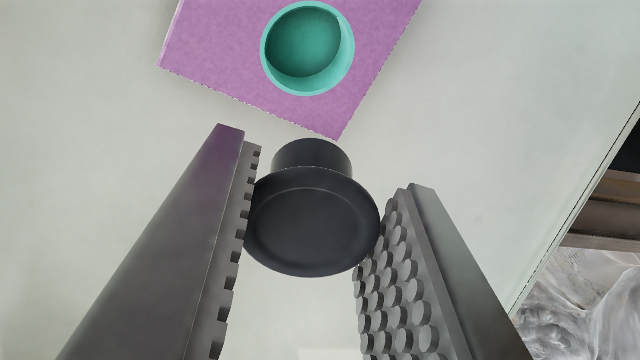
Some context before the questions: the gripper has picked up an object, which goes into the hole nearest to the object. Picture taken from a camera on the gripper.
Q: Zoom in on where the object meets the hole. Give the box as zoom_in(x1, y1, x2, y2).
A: zoom_in(130, 0, 470, 340)
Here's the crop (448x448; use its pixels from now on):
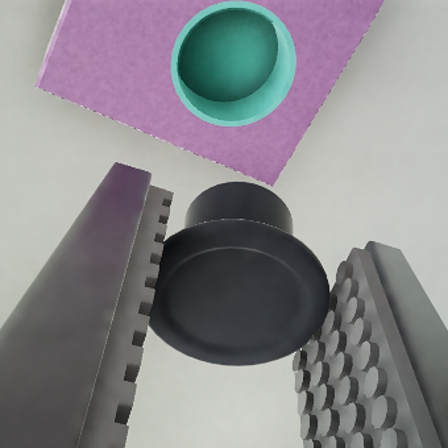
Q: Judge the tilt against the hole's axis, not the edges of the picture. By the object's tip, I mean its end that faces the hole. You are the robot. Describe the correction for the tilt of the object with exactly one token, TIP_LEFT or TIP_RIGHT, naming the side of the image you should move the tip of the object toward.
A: TIP_LEFT
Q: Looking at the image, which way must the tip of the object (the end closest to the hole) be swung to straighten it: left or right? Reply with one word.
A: left
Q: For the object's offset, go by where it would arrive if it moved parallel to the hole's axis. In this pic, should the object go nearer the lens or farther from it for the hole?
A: Nearer
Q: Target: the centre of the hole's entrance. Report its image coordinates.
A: [234, 67]
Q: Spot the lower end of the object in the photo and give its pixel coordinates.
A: [238, 225]
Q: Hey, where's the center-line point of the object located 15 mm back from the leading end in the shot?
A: [234, 294]
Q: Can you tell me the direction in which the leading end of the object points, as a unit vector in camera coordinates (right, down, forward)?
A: [0.02, -0.62, 0.79]
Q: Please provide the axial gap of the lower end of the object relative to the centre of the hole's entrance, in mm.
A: 31.3 mm
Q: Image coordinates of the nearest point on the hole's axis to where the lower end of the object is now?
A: [270, 136]
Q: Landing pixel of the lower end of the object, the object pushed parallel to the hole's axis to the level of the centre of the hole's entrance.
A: [211, 141]
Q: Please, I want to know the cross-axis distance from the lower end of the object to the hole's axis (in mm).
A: 14.9 mm
